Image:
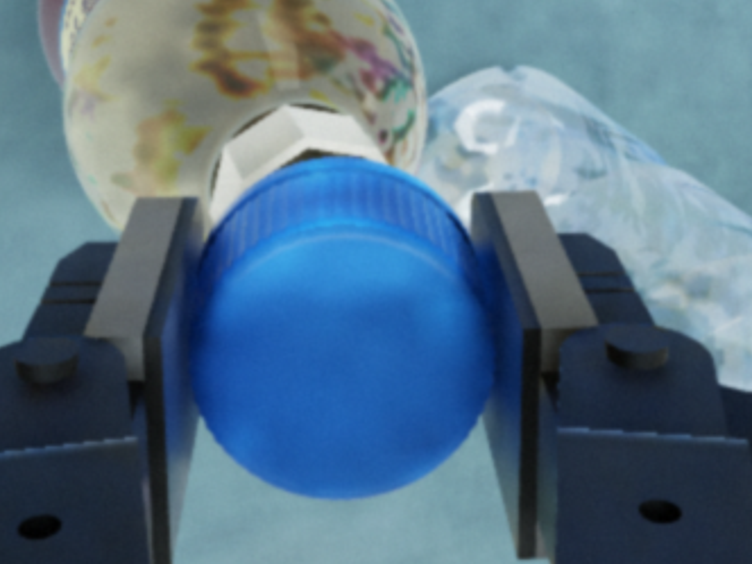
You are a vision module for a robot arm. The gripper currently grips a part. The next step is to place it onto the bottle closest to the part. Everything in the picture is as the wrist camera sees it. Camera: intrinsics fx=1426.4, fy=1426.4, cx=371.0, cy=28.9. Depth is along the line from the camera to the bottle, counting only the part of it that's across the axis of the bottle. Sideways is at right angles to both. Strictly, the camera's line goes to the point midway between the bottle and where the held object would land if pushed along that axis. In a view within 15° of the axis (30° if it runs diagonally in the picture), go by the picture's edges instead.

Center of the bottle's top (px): (321, 228)
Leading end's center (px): (338, 291)
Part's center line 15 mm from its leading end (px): (342, 354)
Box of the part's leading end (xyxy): [195, 156, 479, 420]
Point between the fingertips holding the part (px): (338, 301)
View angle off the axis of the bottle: 24.5°
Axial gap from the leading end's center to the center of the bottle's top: 30.7 mm
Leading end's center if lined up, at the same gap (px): (381, 328)
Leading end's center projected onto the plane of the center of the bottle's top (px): (283, 195)
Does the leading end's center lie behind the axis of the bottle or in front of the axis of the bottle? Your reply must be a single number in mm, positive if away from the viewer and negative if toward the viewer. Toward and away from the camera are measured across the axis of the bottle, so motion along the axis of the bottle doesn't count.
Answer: -6.6
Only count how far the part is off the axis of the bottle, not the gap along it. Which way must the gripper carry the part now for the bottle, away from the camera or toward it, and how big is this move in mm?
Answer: Away from the camera, 6.6 mm.
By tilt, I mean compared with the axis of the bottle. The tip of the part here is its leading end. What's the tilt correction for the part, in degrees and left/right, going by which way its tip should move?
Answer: 10.3° left
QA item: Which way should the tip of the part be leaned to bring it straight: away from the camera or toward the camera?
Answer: The tip should be leaned 5.5° toward the camera.
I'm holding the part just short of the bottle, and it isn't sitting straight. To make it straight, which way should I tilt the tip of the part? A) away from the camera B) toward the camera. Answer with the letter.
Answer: B
